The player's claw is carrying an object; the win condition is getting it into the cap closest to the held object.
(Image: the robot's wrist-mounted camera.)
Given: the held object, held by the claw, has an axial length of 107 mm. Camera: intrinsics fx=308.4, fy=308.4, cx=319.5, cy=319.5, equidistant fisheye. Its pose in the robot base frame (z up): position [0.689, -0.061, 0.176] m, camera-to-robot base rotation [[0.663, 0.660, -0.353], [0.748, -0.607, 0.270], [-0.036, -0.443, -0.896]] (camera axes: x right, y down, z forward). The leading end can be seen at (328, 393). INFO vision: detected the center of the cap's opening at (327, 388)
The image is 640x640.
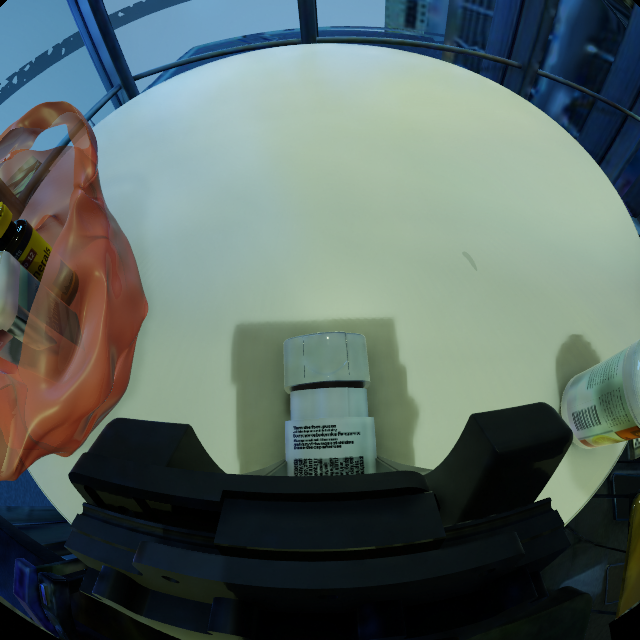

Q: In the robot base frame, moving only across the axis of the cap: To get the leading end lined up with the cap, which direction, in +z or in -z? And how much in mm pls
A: Hard to tell from this view: probably between 8.0 mm -z and 2.0 mm +z. I'd look again from closer, or from another side.
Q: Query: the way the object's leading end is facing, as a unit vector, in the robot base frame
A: [-0.77, 0.64, 0.01]
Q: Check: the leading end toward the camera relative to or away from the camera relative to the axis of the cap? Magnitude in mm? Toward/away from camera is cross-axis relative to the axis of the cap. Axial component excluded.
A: Unclear from this view: somewhere between 9.0 mm toward and 1.0 mm away. I'd look again from closer, or from another side.
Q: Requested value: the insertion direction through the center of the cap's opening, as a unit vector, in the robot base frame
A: [-0.79, 0.62, 0.00]
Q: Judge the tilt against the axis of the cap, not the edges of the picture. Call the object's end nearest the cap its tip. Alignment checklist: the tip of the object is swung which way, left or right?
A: right
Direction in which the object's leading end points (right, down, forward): [-0.03, -0.90, 0.43]
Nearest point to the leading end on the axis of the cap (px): (328, 393)
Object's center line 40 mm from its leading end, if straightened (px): (333, 468)
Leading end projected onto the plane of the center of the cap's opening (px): (328, 387)
